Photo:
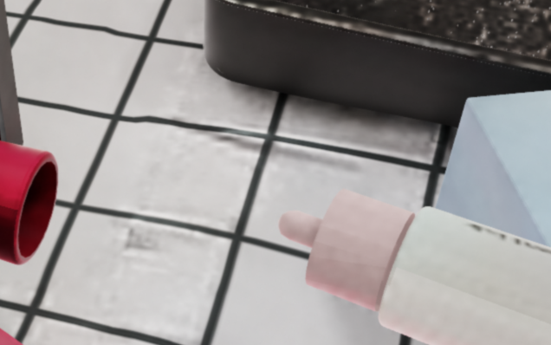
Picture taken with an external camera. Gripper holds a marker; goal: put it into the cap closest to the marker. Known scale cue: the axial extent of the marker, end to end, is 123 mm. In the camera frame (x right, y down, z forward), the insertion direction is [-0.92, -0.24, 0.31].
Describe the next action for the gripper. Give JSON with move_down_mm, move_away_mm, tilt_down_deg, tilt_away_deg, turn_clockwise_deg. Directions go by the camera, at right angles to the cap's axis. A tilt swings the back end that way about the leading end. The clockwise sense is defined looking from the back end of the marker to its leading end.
{"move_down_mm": 6.9, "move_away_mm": 6.2, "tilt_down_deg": -6, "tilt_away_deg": 9, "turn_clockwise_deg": 0}

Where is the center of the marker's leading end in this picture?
(279, 219)

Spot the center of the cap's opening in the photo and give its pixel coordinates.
(38, 209)

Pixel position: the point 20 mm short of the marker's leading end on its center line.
(442, 279)

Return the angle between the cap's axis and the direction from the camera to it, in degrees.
73 degrees

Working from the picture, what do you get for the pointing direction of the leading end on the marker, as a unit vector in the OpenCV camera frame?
[-0.83, -0.33, 0.44]

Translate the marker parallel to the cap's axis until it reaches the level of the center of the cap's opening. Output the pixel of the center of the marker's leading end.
(38, 157)
